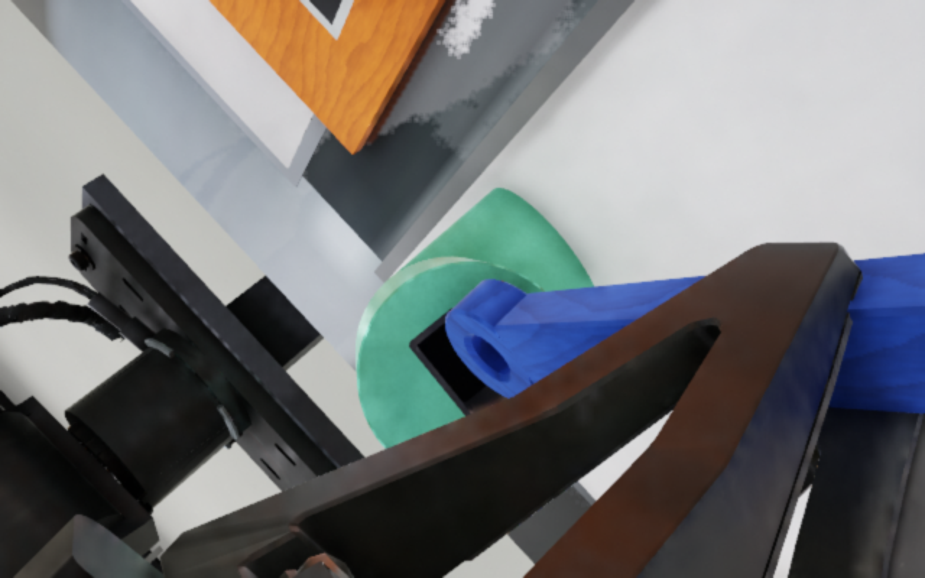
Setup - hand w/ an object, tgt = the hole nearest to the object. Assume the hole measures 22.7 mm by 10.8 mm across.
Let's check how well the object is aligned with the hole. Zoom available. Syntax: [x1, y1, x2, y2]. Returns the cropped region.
[300, 170, 660, 530]
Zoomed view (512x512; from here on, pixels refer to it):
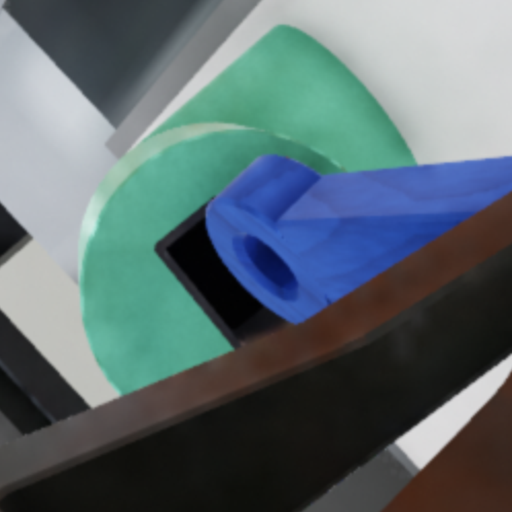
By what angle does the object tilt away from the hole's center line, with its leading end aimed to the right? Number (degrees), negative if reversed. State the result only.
-22
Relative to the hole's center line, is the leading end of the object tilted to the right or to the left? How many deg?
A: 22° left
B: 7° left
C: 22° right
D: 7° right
A
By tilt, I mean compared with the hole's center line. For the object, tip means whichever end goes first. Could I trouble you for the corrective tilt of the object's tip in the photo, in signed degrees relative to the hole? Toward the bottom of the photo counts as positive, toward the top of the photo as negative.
-7°
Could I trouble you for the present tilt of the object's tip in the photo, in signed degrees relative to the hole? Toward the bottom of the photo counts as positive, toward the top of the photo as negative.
+7°
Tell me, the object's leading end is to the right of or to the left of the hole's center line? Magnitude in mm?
Right, 1 mm
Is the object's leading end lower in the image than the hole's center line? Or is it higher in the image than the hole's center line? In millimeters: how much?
Higher, 7 mm
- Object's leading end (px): (249, 242)
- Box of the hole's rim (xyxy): [161, 203, 319, 374]
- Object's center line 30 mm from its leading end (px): (377, 240)
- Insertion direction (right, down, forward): [-0.13, -0.06, 0.99]
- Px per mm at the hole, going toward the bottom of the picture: 7.0
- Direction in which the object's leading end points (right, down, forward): [-0.48, 0.06, 0.87]
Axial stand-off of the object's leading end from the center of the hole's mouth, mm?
Hard to tell from nearly end-on: about 0 to 18 mm. A side view would help.
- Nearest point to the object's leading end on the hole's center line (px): (245, 294)
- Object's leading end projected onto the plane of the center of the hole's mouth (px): (244, 239)
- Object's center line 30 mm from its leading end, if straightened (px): (287, 275)
